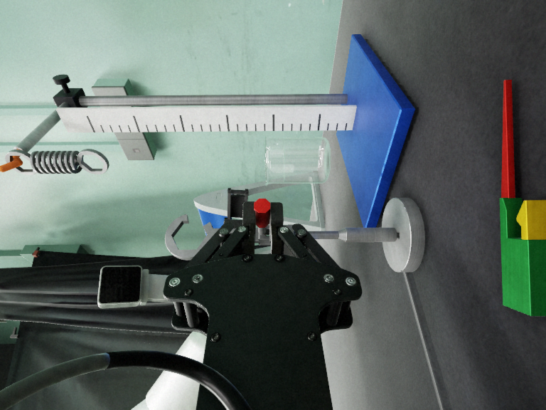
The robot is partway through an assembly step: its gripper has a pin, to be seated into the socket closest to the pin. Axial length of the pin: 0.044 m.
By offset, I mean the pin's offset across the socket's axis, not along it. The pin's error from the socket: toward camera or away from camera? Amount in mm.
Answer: Toward camera, 1.9 mm.
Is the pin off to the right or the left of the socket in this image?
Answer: The left
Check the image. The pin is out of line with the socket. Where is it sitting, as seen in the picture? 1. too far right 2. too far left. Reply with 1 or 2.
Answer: 2
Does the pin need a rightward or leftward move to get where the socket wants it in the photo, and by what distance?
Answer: Rightward, 4.6 mm
